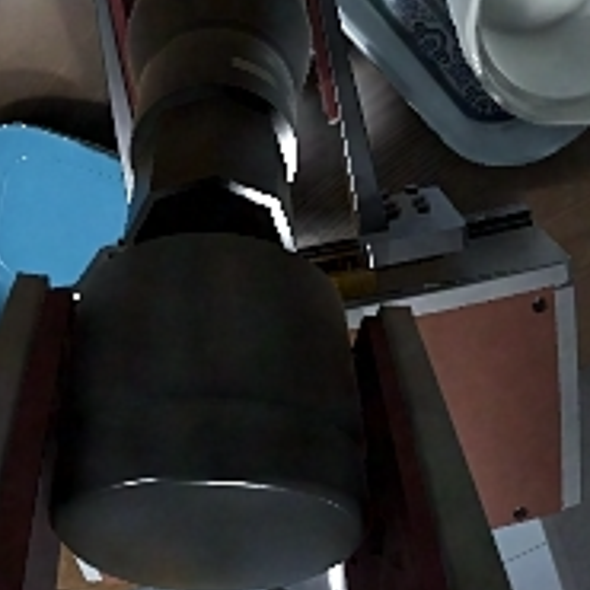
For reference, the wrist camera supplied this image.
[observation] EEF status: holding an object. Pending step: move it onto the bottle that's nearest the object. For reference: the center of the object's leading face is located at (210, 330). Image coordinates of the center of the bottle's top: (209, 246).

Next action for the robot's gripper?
Tilt the object's rear end 5° nearer to the camera, pivoting on its leading end. Shift the object 8 mm further from the camera. Then guide it straight on.
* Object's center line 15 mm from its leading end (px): (210, 442)
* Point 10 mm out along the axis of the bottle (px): (208, 292)
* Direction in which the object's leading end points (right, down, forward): [-0.08, -0.57, 0.82]
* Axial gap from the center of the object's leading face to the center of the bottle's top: 25 mm
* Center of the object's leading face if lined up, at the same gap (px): (206, 376)
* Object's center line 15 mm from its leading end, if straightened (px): (209, 436)
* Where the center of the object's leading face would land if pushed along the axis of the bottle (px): (213, 201)
